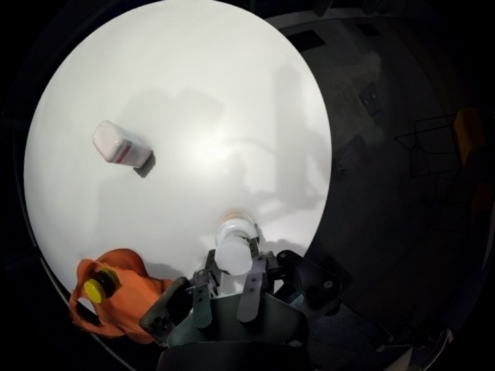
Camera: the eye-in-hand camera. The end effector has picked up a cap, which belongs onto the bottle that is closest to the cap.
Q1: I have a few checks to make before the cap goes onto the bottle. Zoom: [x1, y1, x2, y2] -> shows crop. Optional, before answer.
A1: [180, 210, 280, 310]
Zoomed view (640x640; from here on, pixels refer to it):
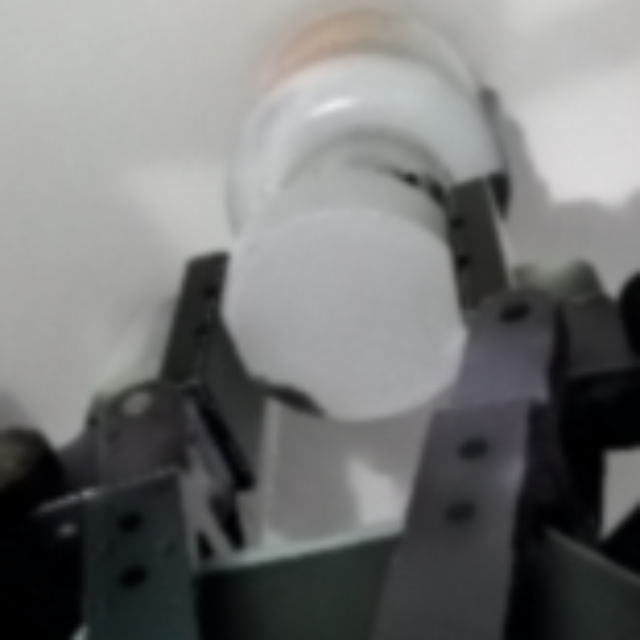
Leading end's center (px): [351, 267]
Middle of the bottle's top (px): [369, 239]
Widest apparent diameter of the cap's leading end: 223 px
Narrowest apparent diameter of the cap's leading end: 186 px
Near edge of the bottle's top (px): [368, 152]
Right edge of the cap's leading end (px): [463, 266]
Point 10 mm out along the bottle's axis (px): [369, 260]
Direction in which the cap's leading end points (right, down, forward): [-0.06, -0.18, 0.98]
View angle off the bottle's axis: 21°
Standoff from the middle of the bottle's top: 14 mm
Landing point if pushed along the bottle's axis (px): [351, 238]
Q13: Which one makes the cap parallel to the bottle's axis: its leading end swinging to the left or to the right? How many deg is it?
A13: 0°
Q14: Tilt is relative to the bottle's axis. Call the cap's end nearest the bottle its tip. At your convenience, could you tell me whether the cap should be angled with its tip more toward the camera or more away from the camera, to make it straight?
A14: Away
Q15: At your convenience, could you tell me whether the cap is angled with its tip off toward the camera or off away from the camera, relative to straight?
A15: Toward
